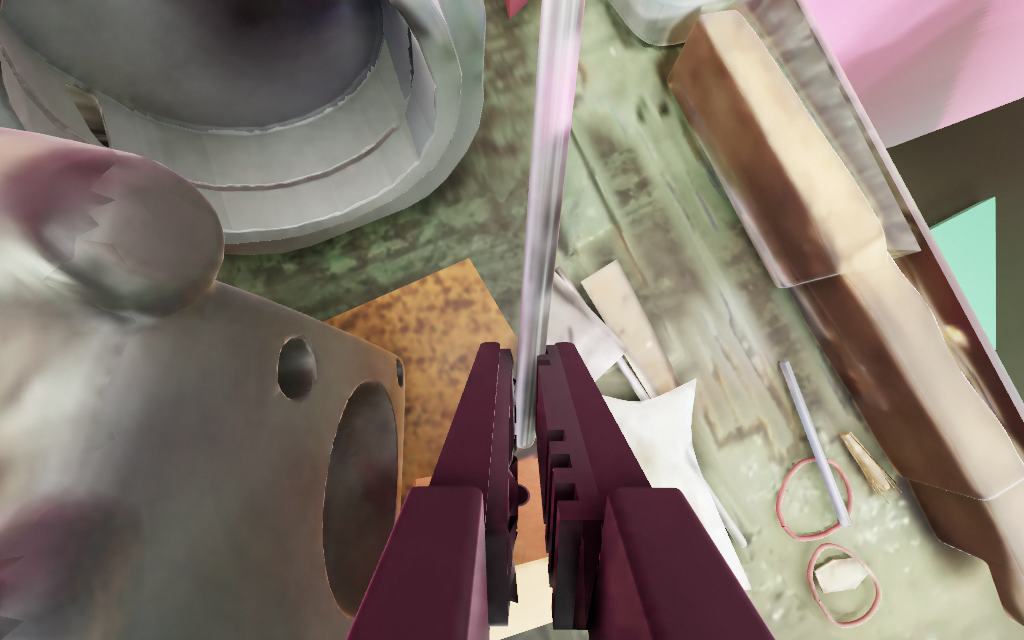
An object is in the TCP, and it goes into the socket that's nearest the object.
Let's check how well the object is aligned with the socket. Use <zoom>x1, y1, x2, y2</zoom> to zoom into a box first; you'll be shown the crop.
<zoom>400, 300, 670, 570</zoom>
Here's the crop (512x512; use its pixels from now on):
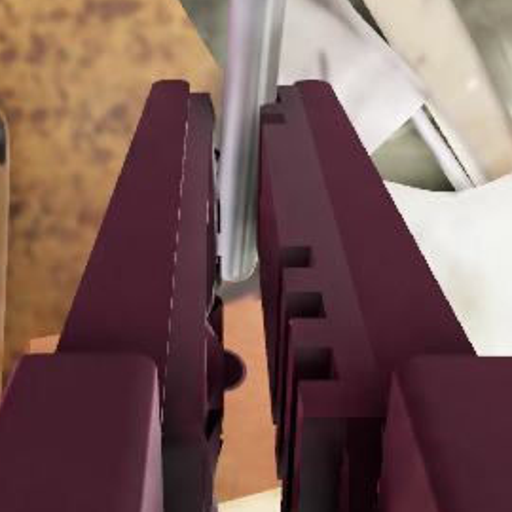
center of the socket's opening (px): (219, 369)
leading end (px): (233, 266)
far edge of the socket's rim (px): (221, 350)
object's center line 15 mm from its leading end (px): (243, 158)
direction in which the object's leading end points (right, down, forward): [-0.05, 0.89, 0.46]
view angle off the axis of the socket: 44 degrees
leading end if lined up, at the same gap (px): (231, 247)
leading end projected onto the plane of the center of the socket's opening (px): (220, 390)
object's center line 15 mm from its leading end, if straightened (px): (245, 146)
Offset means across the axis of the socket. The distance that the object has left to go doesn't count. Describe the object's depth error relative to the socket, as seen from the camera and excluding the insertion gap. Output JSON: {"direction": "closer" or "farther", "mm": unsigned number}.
{"direction": "closer", "mm": 3.3}
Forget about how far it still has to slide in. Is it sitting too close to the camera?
Yes
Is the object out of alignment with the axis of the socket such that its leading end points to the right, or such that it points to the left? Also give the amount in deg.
0 degrees
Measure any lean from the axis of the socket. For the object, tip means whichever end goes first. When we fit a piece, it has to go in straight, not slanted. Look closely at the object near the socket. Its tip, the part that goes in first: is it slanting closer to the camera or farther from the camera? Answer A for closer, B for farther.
B
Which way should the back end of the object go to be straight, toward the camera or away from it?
Away from the camera, by 9°.
